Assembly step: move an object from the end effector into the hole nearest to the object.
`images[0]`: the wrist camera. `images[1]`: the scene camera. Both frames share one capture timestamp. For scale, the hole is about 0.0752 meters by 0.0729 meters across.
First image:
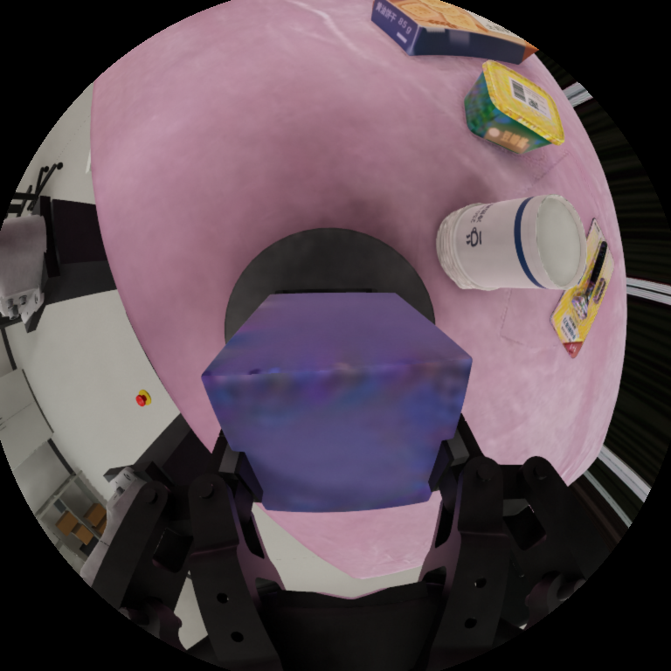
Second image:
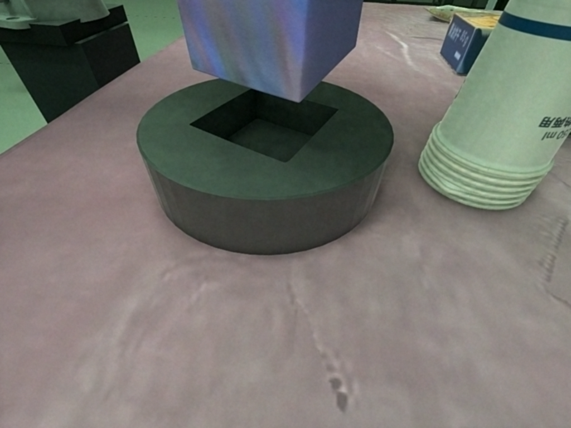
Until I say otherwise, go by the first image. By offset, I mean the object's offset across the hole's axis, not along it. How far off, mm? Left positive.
-5 mm

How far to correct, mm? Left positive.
5 mm

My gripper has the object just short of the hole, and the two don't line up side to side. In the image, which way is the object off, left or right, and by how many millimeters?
Right, 5 mm

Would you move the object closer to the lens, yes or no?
No

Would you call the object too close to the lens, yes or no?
Yes

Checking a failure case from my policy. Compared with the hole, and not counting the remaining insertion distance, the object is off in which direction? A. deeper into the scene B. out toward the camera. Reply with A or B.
B

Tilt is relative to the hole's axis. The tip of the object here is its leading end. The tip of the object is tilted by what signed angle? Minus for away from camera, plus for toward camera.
+6°
